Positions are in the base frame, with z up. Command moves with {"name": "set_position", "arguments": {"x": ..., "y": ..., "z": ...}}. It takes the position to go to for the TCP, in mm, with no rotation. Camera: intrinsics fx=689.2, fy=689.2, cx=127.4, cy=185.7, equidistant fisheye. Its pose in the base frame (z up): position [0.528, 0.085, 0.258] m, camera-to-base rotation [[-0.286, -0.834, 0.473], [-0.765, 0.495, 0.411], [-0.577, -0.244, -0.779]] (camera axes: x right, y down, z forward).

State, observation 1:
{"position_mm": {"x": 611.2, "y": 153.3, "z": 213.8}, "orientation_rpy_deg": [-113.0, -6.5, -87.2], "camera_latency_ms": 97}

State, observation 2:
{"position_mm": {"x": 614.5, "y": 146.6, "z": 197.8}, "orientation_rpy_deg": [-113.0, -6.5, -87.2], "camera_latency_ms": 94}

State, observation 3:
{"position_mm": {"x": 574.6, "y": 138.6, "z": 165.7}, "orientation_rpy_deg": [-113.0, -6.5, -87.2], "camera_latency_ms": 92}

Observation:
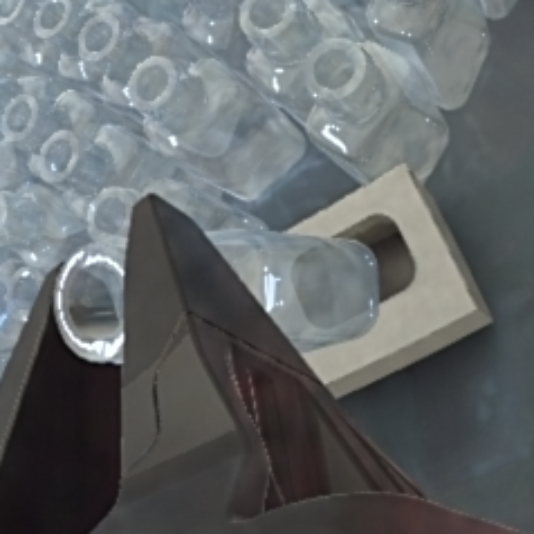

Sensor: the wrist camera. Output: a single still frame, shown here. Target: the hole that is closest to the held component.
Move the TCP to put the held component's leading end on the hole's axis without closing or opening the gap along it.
{"name": "set_position", "arguments": {"x": 582.6, "y": 134.7, "z": 165.7}}
